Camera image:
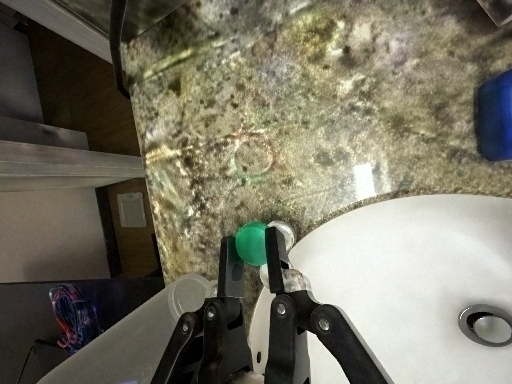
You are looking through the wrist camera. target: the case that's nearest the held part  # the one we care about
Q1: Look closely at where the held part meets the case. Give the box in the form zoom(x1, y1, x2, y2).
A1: zoom(220, 190, 320, 290)
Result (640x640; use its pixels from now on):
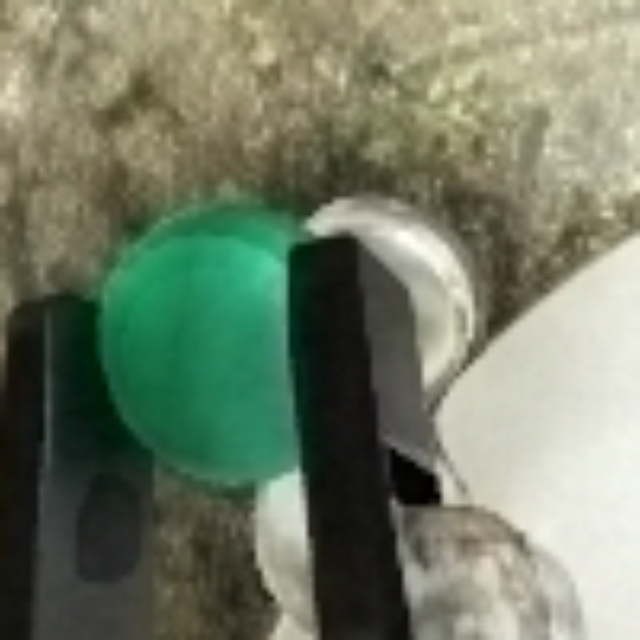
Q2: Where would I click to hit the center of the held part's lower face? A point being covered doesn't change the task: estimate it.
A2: (240, 330)
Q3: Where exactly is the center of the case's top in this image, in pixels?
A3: (366, 319)
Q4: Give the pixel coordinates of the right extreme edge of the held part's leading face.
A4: (373, 346)
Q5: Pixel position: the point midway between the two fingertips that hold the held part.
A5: (208, 291)
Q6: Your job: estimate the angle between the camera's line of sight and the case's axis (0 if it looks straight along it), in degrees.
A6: 23.6
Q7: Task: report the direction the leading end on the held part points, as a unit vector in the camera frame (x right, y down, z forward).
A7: [0.31, -0.10, 0.95]
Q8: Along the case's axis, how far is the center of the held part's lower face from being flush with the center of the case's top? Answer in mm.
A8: 22 mm
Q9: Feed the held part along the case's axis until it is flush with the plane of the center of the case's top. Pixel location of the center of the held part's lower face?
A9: (291, 275)
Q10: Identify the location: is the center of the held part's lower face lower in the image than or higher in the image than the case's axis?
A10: higher
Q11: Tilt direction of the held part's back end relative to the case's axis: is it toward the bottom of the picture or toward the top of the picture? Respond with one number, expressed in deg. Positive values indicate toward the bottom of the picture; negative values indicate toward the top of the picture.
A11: 1.2
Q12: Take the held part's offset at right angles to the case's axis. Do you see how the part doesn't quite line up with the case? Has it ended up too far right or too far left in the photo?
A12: It's ended up too far left.
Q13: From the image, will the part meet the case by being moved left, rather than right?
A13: No
